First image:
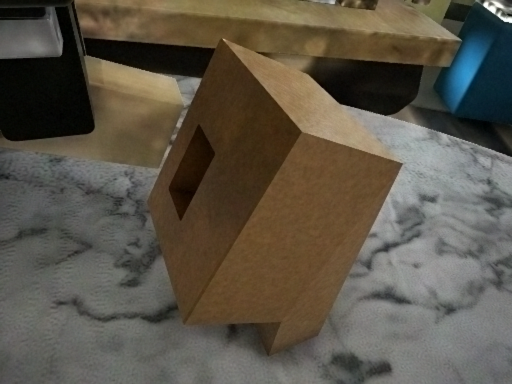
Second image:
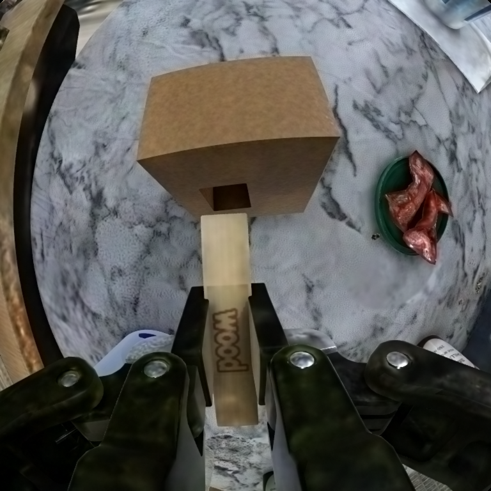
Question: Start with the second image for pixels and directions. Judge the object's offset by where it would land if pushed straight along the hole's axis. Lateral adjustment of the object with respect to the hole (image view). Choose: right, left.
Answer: Right
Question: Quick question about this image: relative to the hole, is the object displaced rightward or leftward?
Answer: It's displaced leftward.
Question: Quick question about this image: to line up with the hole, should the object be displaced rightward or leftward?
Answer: It should be displaced rightward.
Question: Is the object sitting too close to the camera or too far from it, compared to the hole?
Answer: Too close
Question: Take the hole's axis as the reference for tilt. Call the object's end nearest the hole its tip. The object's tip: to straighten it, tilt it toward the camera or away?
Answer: Away, by 5°.
